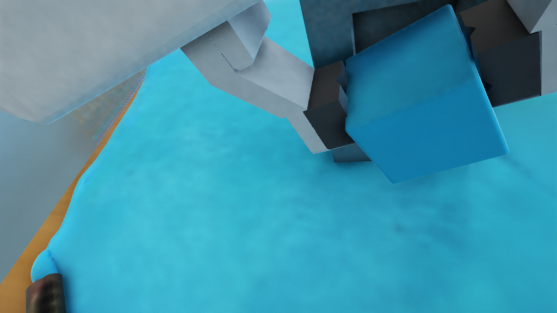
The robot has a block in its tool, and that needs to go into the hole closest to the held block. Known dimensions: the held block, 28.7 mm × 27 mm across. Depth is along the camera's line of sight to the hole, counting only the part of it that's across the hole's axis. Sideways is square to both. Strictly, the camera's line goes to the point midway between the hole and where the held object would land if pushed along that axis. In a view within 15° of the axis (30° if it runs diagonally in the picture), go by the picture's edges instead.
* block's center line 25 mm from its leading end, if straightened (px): (423, 132)
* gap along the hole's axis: 5.7 mm
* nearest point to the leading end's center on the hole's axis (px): (410, 63)
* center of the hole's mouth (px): (407, 51)
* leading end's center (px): (412, 67)
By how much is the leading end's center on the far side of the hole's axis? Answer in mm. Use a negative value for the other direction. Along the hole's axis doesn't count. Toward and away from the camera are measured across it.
1.9
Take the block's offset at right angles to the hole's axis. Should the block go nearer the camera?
Yes
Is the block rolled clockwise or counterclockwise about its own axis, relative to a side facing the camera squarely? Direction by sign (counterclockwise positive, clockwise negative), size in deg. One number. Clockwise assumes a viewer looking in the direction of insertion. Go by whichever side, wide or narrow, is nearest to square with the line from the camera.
13
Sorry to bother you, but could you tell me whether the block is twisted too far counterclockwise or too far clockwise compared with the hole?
Counterclockwise
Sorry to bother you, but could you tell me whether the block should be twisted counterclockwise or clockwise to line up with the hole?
Clockwise
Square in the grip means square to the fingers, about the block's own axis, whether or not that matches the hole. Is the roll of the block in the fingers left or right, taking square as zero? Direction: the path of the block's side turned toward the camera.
left
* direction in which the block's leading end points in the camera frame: [0.14, -0.79, 0.60]
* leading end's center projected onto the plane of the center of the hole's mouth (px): (409, 55)
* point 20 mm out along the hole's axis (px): (416, 96)
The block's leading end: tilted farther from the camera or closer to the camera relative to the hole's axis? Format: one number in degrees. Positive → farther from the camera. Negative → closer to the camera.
1
